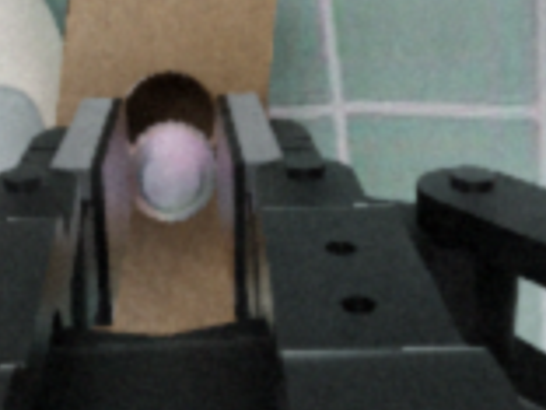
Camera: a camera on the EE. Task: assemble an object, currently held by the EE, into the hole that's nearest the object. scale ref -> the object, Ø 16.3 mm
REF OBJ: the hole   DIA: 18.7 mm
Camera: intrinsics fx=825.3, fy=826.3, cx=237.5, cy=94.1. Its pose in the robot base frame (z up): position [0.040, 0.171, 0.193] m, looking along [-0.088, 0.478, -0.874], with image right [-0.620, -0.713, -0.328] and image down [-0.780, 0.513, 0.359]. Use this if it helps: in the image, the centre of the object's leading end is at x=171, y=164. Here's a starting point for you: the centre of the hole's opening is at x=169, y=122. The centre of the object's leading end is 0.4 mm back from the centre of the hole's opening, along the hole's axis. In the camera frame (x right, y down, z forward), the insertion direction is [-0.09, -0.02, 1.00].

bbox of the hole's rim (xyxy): [117, 70, 220, 173]
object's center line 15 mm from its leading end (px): x=171, y=173
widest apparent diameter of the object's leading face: 90 px
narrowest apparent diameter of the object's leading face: 88 px
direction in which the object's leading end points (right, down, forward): [-0.08, -0.01, 1.00]
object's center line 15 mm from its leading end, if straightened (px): x=172, y=174
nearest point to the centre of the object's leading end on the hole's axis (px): x=169, y=122
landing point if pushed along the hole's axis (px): x=171, y=164

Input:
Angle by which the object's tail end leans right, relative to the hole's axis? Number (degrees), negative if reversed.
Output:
-0.4

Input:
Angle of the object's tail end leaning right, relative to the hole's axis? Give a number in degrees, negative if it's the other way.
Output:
-0.4

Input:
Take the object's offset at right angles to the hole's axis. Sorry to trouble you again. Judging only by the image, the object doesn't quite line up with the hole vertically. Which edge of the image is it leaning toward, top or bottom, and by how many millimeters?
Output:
Bottom, 7.8 mm

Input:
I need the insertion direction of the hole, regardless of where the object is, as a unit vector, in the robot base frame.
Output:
[-0.02, 0.52, -0.85]

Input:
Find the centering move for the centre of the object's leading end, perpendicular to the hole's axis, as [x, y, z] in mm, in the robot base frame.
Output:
[6.4, -3.8, -2.5]

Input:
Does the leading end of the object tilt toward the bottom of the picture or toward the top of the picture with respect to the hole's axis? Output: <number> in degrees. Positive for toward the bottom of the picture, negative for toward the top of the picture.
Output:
0.6

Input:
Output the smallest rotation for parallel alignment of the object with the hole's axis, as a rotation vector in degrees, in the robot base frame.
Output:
[0, -1, 0]
